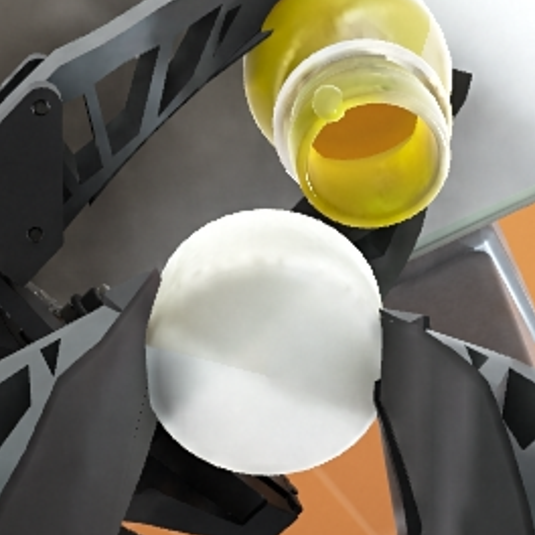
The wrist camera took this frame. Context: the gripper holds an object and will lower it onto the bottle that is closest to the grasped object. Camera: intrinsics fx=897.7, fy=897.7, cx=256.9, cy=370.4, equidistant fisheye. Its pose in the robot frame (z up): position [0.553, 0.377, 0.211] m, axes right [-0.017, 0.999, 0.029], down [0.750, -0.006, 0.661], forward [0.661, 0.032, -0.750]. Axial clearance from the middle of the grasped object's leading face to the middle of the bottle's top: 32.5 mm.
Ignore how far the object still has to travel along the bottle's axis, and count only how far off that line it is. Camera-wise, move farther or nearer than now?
Nearer
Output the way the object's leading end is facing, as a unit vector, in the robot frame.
[0.21, 0.05, -0.98]
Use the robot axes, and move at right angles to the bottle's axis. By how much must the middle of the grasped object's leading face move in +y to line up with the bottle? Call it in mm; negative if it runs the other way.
18
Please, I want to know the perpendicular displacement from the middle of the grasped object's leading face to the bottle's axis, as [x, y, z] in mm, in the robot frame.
[-7.0, 18.1, 0.0]
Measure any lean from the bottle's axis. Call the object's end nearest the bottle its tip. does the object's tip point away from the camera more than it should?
yes
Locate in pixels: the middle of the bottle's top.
(371, 161)
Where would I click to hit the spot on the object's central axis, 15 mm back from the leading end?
(266, 369)
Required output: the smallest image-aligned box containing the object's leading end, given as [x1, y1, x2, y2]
[154, 208, 380, 413]
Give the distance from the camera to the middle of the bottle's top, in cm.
14.9 cm
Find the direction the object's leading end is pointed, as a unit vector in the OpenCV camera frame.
[0.02, -0.48, 0.87]
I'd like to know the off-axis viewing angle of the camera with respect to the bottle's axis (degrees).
29°
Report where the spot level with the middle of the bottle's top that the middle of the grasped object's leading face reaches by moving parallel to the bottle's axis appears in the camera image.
(260, 197)
